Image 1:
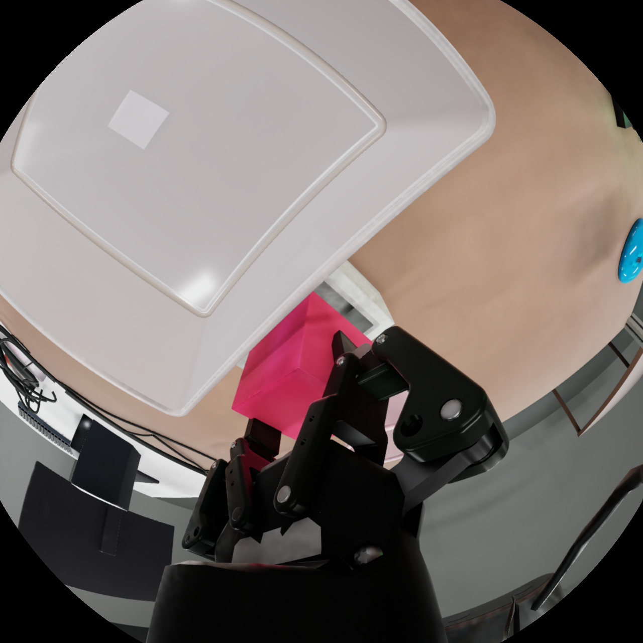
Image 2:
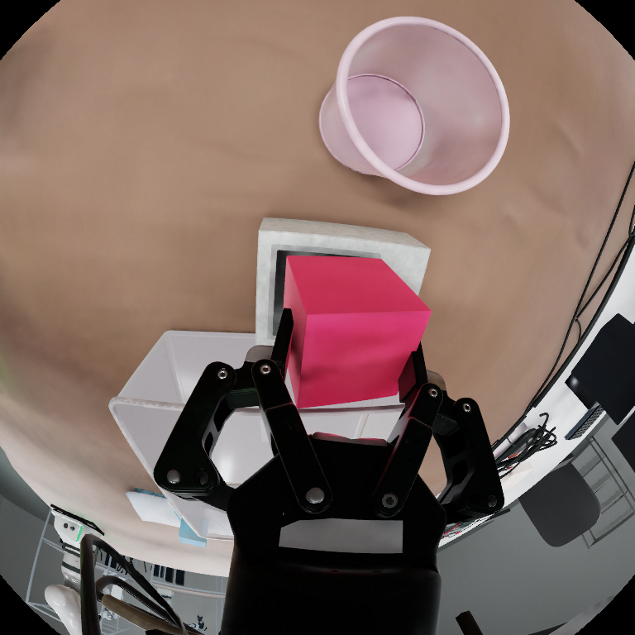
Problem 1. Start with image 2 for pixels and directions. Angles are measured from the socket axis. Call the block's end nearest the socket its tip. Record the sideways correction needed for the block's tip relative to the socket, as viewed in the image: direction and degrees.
Right, 5°
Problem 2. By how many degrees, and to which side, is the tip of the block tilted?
5° to the left
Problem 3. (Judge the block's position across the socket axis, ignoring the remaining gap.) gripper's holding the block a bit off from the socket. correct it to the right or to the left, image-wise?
to the left
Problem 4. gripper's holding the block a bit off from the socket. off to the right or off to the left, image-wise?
to the right
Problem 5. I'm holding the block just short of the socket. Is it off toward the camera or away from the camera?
It's off toward the camera.
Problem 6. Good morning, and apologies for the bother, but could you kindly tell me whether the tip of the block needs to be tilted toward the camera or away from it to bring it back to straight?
Away
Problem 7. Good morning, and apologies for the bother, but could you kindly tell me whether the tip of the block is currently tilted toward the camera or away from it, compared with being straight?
Toward
